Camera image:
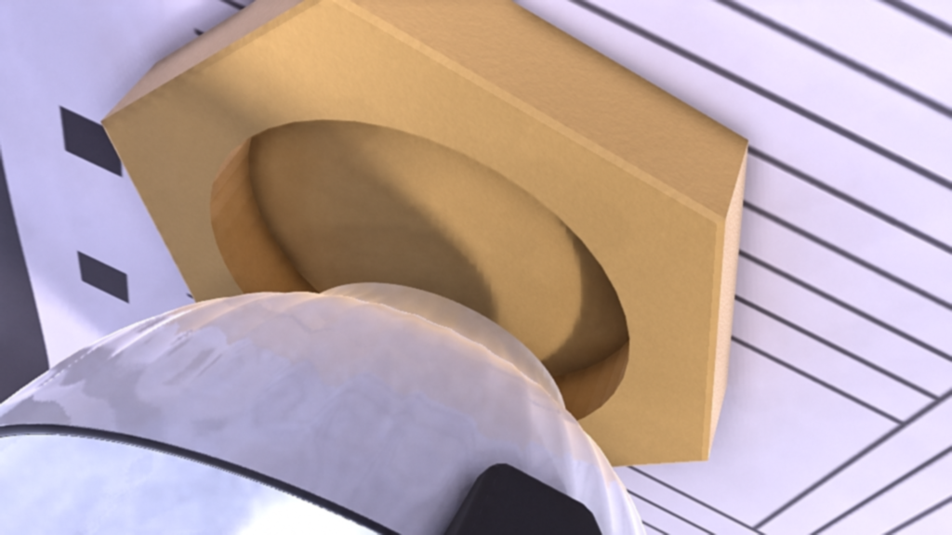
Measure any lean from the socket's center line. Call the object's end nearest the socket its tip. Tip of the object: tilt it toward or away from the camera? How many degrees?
Toward, 3°
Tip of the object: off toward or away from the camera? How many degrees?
Away, 3°
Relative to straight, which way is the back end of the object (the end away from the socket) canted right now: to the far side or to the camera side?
Camera side
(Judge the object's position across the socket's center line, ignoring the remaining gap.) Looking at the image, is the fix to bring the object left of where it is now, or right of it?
The fix is to bring it left.
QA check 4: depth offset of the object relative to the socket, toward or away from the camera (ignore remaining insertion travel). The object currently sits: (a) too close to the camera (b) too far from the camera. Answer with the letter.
b
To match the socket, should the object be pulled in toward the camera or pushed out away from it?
Pulled in
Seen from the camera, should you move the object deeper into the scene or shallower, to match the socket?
Shallower
